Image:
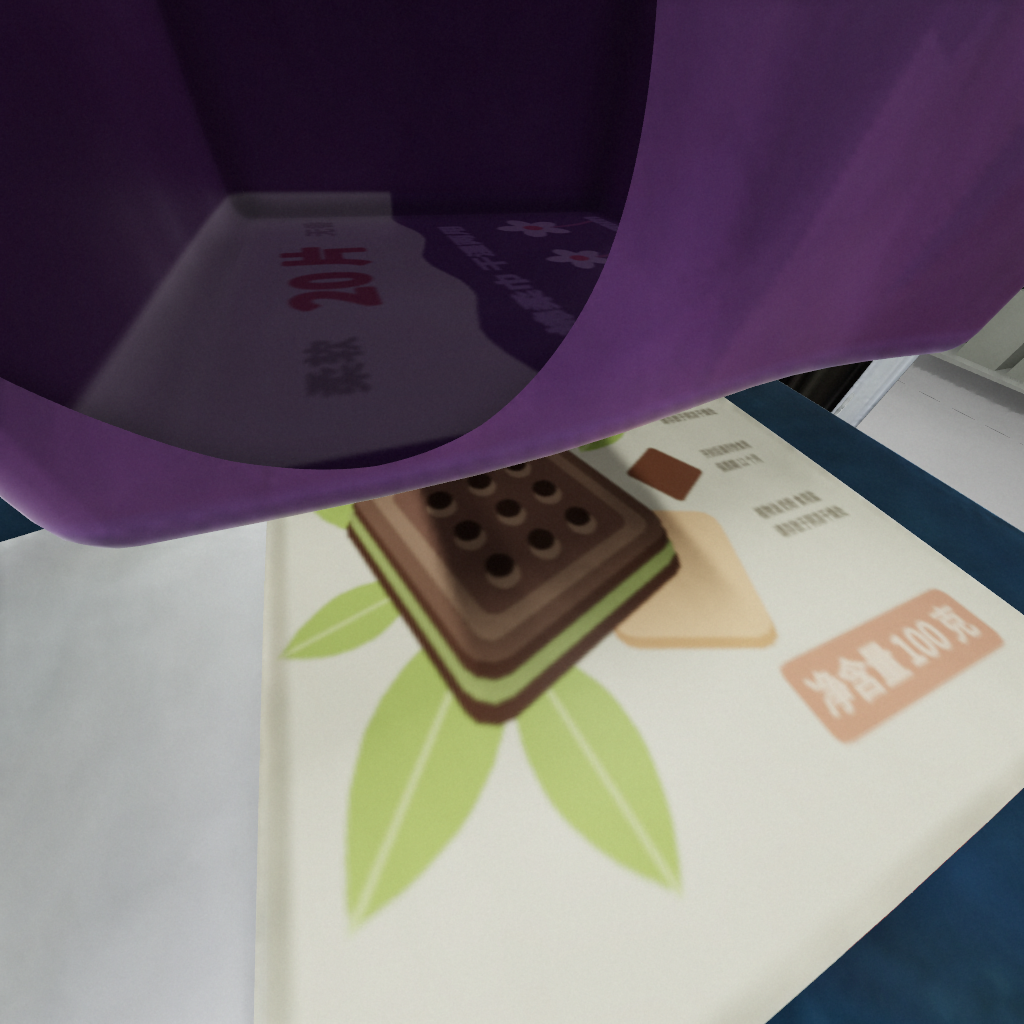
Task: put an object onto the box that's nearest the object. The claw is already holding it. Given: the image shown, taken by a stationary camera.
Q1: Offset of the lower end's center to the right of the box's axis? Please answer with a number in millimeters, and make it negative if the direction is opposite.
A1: -7
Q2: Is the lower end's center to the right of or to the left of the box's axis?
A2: left
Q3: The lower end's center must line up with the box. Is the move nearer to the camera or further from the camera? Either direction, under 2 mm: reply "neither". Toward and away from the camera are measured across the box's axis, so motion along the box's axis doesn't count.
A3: further
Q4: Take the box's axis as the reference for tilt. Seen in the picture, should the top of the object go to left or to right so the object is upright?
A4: right
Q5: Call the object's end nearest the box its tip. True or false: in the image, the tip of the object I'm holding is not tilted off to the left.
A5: True
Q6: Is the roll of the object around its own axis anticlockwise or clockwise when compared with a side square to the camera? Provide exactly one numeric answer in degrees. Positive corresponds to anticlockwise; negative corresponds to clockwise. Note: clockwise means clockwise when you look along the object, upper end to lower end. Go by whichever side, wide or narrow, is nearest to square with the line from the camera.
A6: 21
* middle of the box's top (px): (537, 422)
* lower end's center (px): (506, 271)
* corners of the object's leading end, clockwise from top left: (230, 216), (594, 209), (997, 369), (54, 591)
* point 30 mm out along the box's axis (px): (562, 251)
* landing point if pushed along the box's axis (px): (496, 453)
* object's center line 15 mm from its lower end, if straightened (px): (516, 99)
